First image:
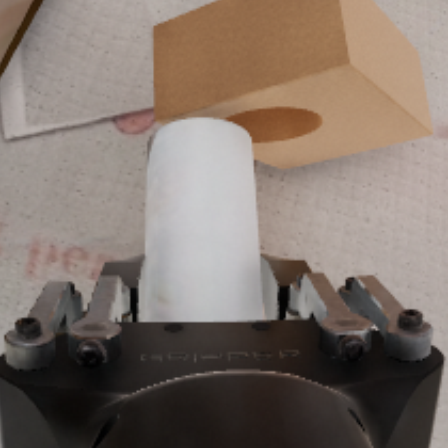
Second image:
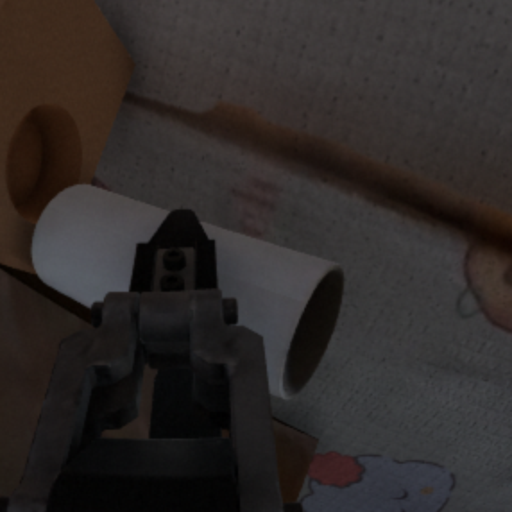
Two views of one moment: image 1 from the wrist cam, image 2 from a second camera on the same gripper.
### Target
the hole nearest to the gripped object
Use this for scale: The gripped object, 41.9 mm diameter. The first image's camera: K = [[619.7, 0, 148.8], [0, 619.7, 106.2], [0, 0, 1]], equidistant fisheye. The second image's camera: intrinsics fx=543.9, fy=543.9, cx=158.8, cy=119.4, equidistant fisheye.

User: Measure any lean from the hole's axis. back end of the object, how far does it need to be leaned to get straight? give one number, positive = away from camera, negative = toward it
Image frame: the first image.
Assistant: +12°
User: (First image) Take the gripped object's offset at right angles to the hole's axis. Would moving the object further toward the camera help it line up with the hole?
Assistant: No
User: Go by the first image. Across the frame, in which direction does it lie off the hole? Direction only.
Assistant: left
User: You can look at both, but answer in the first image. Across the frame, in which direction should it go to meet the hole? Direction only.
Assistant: right
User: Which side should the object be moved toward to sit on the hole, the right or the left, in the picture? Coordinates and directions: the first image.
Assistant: right
